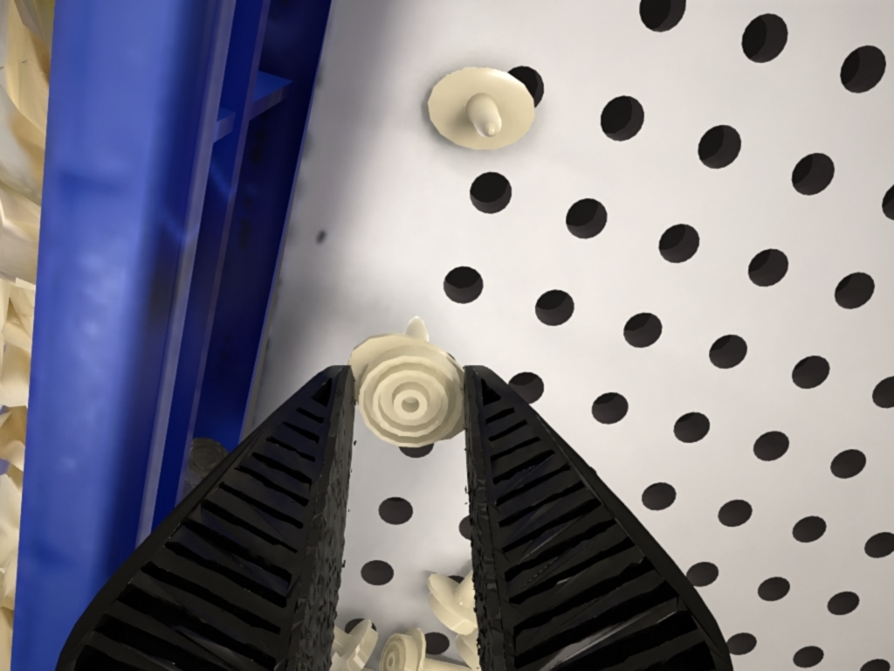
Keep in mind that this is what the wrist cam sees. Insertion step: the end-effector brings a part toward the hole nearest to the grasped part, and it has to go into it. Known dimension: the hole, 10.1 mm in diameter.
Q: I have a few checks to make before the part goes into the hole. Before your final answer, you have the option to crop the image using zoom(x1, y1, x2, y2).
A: zoom(330, 210, 590, 470)
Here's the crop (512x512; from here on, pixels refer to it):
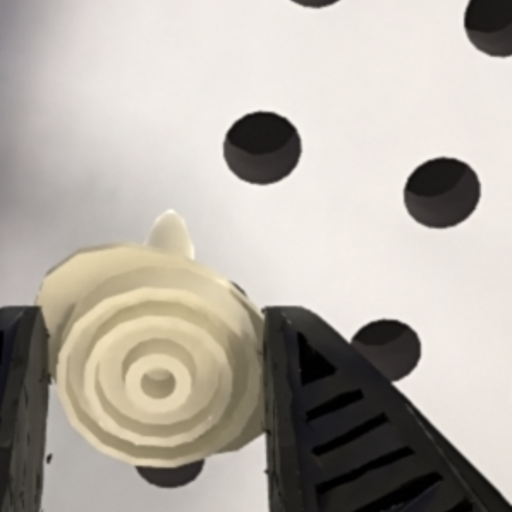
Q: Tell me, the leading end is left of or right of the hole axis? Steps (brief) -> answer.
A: Leading end at x=171, y=208, hole at x=262, y=148
Gap along the axis ≈ 32.0 mm
Pushed straight in, it lands at x=176, y=110
Its miss has a component of 84.9 px left
Scale that way ≈ 7.79 px/mm
Offset = 84.9 / 7.79 = 10.9 mm
=> Left
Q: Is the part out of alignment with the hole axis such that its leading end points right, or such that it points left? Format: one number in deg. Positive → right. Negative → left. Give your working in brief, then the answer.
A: Leading end at x=171, y=208
30 mm back along its center line: x=161, y=335
If it were straight, that would be at x=164, y=342
The difference has a component of 2.0 px left
At about 11.42 px/mm, that's 2.0 / 11.42 = 0.2 mm
Its back end leans asin(0.2 / 30) = 0° that way
=> 0
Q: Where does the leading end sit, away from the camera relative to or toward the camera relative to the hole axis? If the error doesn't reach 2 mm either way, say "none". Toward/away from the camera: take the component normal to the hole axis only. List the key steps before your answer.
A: Leading end at x=171, y=208, hole at x=262, y=148
Gap along the axis ≈ 32.0 mm
Pushed straight in, it lands at x=176, y=110
Its miss has a component of 40.5 px toward the camera
Scale that way ≈ 7.36 px/mm
Offset = 40.5 / 7.36 = 5.5 mm
=> Toward
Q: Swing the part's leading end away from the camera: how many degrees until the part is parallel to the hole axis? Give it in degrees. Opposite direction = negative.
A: -1
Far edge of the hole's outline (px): x=263, y=185
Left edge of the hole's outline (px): x=222, y=149
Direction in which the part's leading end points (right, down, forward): [-0.01, -0.40, 0.92]
